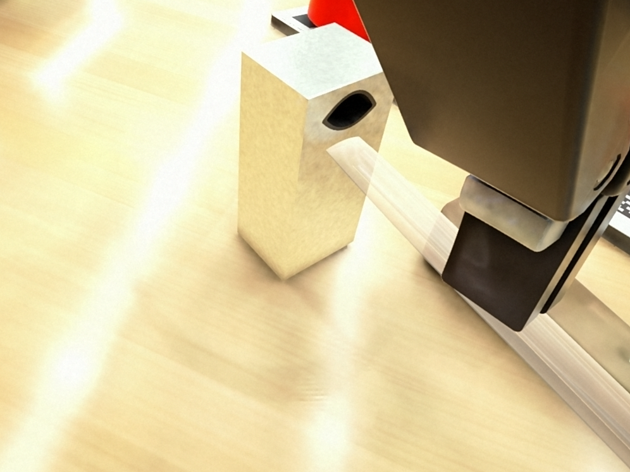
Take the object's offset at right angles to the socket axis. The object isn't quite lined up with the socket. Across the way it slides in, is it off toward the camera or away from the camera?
away

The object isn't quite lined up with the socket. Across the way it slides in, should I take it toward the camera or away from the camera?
toward

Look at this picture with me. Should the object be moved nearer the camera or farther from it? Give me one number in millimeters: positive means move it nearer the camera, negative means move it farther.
+1.8 mm

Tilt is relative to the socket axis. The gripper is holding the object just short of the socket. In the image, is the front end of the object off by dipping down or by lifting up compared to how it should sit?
up

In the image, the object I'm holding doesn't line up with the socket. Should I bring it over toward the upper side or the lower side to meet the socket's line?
upper

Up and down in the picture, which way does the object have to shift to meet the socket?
Up

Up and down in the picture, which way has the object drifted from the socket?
Down

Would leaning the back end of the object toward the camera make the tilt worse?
No

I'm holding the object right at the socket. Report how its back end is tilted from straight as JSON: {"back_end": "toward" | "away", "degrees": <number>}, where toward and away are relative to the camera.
{"back_end": "away", "degrees": 7}

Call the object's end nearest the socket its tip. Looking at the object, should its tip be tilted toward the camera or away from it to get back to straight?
away
